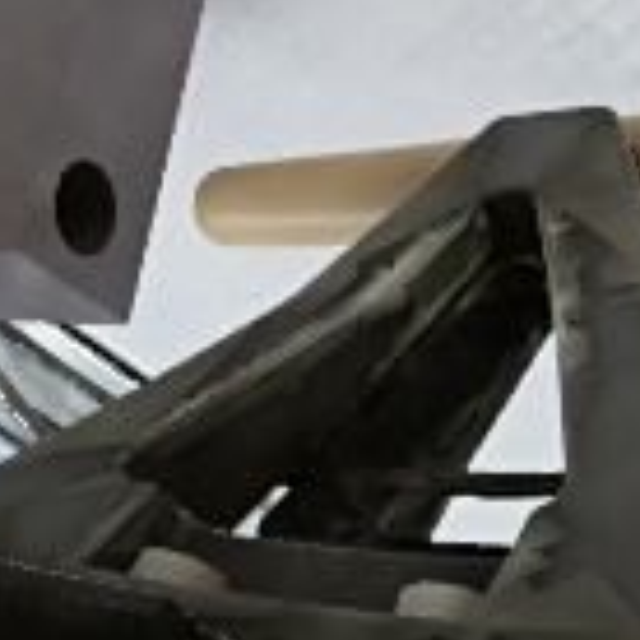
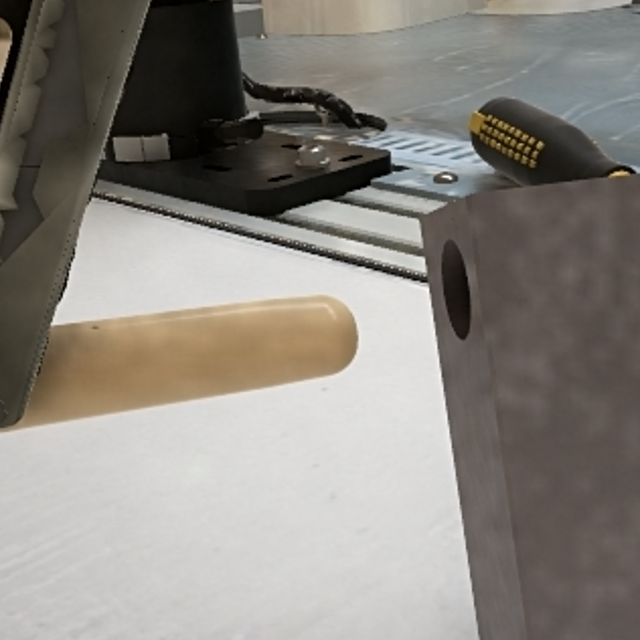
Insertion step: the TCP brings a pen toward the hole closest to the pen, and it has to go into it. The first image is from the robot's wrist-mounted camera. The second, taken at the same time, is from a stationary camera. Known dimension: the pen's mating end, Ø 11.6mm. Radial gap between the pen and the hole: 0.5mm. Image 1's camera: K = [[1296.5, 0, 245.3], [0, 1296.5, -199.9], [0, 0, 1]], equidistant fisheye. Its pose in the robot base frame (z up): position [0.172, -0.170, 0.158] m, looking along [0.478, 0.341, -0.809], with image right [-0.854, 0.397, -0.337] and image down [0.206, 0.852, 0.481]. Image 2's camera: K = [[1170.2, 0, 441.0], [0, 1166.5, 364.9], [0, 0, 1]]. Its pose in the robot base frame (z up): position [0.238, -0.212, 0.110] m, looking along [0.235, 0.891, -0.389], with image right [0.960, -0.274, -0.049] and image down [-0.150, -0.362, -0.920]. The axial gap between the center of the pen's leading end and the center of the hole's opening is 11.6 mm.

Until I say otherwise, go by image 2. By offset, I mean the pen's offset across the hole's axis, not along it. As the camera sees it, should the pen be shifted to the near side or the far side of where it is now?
the near side
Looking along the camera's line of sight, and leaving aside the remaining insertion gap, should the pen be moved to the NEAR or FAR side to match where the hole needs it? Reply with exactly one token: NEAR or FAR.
NEAR
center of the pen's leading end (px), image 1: (202, 208)
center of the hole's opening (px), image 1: (86, 208)
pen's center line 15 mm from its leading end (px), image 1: (306, 202)
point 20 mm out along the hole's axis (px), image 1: (221, 202)
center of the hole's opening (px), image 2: (455, 289)
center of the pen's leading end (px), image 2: (355, 330)
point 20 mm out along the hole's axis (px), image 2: (293, 312)
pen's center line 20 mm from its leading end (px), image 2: (196, 354)
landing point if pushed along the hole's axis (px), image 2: (443, 318)
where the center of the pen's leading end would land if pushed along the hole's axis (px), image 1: (128, 211)
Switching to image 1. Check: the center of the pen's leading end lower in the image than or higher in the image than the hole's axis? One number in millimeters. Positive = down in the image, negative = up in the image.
0.6
